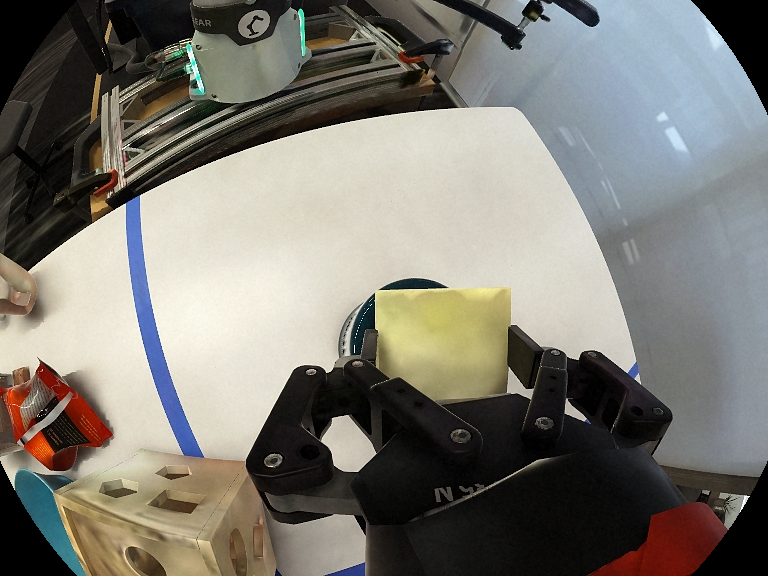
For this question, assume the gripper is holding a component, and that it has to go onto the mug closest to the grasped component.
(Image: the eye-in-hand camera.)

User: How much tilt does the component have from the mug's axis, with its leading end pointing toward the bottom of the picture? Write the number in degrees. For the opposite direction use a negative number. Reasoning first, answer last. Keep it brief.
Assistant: Leading end at (441, 354)
10 mm back along its center line: (444, 358)
If it were straight, that would be at (447, 354)
The difference has a component of 3.4 px toward the bottom of the picture
At about 1.79 px/mm, that's 3.4 / 1.79 = 1.9 mm
Its rear end leans asin(1.9 / 10) = 11° that way, so its leading end points toward the top of the picture
=> -11
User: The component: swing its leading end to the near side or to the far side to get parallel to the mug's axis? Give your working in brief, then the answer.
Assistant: Leading end at (441, 354)
10 mm back along its center line: (444, 358)
If it were straight, that would be at (447, 354)
The difference has a component of 3.7 px to the near side
At about 1.65 px/mm, that's 3.7 / 1.65 = 2.2 mm
Its rear end leans asin(2.2 / 10) = 13° that way, so its leading end points to the far side
=> near side
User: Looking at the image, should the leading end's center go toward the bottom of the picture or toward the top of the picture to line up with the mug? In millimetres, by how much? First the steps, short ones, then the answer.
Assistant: Leading end at (441, 354), mug at (421, 345)
Gap along the axis ≈ 28.6 mm
Pushed straight on, it lands at (424, 354)
Its miss has a component of 9.0 px toward the bottom of the picture
Scale that way ≈ 1.47 px/mm
Offset = 9.0 / 1.47 = 6.1 mm
=> up, 6.1 mm
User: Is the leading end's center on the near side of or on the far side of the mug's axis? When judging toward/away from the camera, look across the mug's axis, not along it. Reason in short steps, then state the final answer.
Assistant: Leading end at (441, 354), mug at (421, 345)
Gap along the axis ≈ 28.6 mm
Pushed straight on, it lands at (424, 354)
Its miss has a component of 3.0 px to the far side
Scale that way ≈ 1.39 px/mm
Offset = 3.0 / 1.39 = 2.2 mm
=> far side
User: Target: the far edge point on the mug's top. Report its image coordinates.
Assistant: (481, 343)
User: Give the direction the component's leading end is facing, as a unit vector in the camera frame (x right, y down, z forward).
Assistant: [0.03, 0.02, 1.00]
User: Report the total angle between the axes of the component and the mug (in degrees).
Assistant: 17 degrees
